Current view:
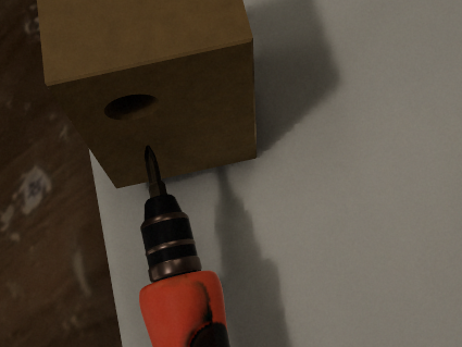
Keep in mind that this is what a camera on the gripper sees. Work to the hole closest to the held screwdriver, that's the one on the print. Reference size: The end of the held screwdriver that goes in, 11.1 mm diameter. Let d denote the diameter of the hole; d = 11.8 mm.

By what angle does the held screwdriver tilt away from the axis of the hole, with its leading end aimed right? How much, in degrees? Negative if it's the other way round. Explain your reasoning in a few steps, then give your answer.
Leading end at (147, 145)
30 mm back along its center line: (176, 274)
If it were straight, that would be at (169, 274)
The difference has a component of 6.6 px right
At about 4.67 px/mm, that's 6.6 / 4.67 = 1.4 mm
Its back end leans asin(1.4 / 30) = 3° that way, so its leading end points left
Answer: -3
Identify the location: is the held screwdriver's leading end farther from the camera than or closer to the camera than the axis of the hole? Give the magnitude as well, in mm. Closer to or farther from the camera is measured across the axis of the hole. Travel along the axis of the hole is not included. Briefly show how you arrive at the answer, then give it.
Leading end at (147, 145), hole at (132, 107)
Gap along the axis ≈ 1.4 mm
Pushed straight in, it lands at (146, 140)
Its miss has a component of 34.4 px farther from the camera
Scale that way ≈ 1.85 px/mm
Offset = 34.4 / 1.85 = 18.6 mm
Answer: 18.6 mm farther
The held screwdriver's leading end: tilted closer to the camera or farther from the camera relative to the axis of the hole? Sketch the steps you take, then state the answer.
Leading end at (147, 145)
30 mm back along its center line: (176, 274)
If it were straight, that would be at (169, 274)
The difference has a component of 2.2 px farther from the camera
At about 0.96 px/mm, that's 2.2 / 0.96 = 2.3 mm
Its back end leans asin(2.3 / 30) = 4° that way, so its leading end points closer to the camera
Answer: closer
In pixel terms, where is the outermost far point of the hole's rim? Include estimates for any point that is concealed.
(134, 119)
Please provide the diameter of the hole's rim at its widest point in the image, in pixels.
56
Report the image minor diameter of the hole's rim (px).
25
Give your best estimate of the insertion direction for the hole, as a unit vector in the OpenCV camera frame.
[-0.19, -0.87, 0.46]
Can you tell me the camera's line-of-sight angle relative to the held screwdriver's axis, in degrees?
72
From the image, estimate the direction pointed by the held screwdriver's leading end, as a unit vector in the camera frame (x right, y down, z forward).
[-0.23, -0.89, 0.38]
